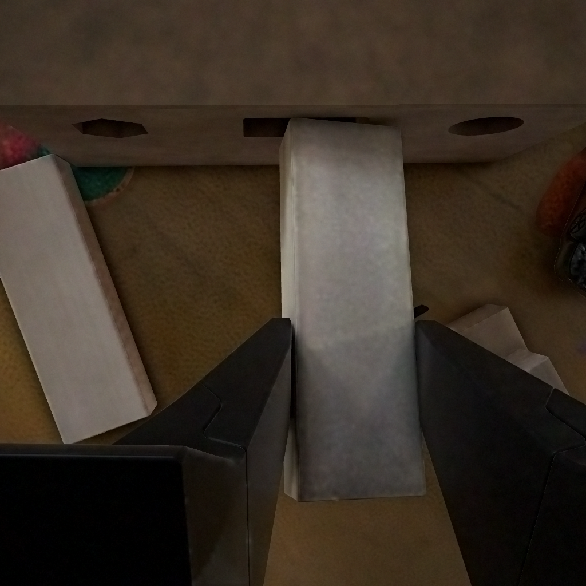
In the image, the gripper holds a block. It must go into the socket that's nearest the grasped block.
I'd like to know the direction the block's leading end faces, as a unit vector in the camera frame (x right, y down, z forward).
[-0.02, -0.97, 0.23]
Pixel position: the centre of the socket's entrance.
(303, 127)
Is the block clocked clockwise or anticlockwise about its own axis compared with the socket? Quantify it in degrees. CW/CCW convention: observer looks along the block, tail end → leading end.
7° clockwise
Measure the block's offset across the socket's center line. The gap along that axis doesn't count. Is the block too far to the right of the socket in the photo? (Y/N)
Y
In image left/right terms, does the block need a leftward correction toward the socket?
Yes
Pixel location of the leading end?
(338, 138)
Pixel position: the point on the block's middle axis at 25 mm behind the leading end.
(342, 244)
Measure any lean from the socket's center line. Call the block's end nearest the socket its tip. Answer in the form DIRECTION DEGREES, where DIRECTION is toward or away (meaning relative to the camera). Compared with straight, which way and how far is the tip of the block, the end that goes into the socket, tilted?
away 16
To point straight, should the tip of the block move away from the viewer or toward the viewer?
toward
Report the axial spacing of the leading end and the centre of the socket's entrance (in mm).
2.8
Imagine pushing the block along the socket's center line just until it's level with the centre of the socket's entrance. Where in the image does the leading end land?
(337, 125)
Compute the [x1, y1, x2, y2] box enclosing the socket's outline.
[243, 117, 370, 137]
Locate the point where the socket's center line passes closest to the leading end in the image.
(303, 140)
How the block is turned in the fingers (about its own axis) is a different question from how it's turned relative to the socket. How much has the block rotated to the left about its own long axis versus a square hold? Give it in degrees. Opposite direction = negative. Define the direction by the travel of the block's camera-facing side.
-11
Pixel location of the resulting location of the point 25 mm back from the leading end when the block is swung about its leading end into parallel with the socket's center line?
(340, 250)
